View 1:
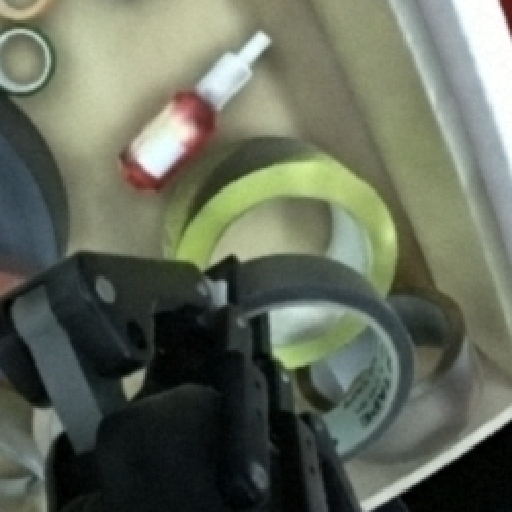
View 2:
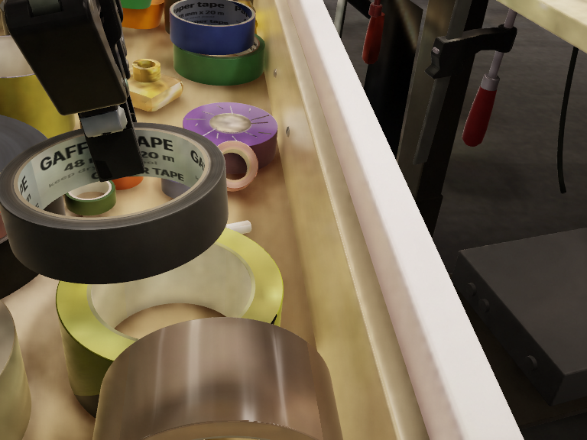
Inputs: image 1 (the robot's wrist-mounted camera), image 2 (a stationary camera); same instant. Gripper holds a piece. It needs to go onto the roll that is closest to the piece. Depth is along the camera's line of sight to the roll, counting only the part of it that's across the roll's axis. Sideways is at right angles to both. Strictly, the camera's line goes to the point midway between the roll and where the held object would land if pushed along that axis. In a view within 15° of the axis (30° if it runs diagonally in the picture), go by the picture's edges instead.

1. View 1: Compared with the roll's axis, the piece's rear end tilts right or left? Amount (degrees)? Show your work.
Leading end at (281,358)
10 mm back along its center line: (285,372)
If it were straight, that would be at (288,372)
The difference has a component of 1.8 px left
At about 2.64 px/mm, that's 1.8 / 2.64 = 0.7 mm
Its rear end leans asin(0.7 / 10) = 4° that way, so its leading end points right
=> 4 degrees left
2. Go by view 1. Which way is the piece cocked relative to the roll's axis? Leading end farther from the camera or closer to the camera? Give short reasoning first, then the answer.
If it were straight, the piece would be seen about 39° from end-on
It's seen about 36° from end-on
Its rear end leans 39 - 36 = 3° closer to the camera, so its leading end points farther from the camera
=> Farther
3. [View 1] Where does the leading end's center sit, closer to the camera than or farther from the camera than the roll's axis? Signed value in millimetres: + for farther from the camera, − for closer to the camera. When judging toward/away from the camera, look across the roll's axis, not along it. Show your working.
View 1: leading end at (281,358), roll at (290,274)
View 2: leading end at (122,218), roll at (173,283)
Let g be the gap along the axis, d the offset away from view 1's camera, and s the offset to the right in view 1
s ≈ -19.9 mm
In view 1 it looks 26.9 mm out along the axis: 0.52 g + 0.85 d + 0.06 s = 26.9
In view 2 it looks 29.8 mm out along the axis: 0.75 g - 0.66 d - 0.07 s = 29.8
Solving: g = 43.5 mm, d = 6.4 mm
=> 6.4
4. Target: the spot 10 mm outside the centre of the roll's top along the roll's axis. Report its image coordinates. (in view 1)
(296,284)
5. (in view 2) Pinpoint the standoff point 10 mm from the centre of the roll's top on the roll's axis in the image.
(172,268)
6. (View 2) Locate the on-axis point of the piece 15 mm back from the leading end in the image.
(117,188)
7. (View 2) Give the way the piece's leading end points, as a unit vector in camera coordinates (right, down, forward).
[0.00, 0.84, 0.55]
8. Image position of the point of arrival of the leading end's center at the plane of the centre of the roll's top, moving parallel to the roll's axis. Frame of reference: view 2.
(129,292)
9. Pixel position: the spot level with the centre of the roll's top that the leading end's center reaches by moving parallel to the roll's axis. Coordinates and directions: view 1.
(257,305)
